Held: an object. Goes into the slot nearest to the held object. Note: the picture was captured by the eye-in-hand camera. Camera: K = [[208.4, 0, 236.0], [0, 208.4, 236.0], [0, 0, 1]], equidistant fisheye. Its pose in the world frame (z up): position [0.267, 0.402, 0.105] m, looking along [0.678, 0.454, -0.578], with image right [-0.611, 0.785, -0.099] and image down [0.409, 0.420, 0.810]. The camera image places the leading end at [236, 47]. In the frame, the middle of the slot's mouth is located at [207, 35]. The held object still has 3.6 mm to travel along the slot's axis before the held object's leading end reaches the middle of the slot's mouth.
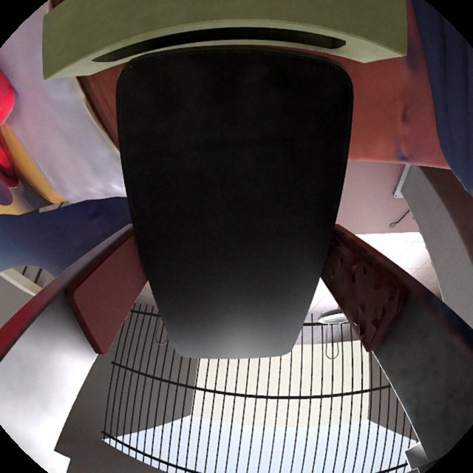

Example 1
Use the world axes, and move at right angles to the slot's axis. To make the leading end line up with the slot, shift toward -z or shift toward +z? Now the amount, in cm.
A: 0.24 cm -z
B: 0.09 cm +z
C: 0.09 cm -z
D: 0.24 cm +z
D
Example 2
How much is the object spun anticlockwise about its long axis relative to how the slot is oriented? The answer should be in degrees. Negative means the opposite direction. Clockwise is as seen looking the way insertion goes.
-7.6
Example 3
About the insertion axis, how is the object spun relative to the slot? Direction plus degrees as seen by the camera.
CW 7.6°
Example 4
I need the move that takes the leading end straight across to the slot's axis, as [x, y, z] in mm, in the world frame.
[4.1, -6.1, 2.4]
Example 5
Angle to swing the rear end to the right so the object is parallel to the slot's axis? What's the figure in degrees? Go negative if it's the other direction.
0.7
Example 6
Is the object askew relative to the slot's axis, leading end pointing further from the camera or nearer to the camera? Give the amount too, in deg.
further, 7.9°
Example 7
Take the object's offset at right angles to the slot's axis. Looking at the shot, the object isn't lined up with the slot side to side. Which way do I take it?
Left
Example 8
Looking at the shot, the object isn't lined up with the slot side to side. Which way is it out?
Right
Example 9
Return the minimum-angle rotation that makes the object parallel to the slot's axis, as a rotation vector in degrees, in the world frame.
[-5, 6, -1]
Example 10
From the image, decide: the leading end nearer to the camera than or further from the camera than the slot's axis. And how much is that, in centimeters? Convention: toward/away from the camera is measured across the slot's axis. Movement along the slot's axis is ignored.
further, 0.13 cm
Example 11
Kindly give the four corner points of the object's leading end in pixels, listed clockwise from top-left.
[126, 56], [344, 59], [333, 64], [136, 62]
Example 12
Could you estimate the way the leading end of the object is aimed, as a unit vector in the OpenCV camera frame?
[0.01, -0.86, -0.51]
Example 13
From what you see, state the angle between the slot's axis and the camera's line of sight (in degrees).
73.0°
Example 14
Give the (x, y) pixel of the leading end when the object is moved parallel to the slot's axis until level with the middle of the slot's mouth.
[236, 36]
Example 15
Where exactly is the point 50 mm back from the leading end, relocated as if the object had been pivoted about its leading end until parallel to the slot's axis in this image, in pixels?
[235, 202]
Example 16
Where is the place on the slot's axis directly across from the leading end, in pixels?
[207, 47]
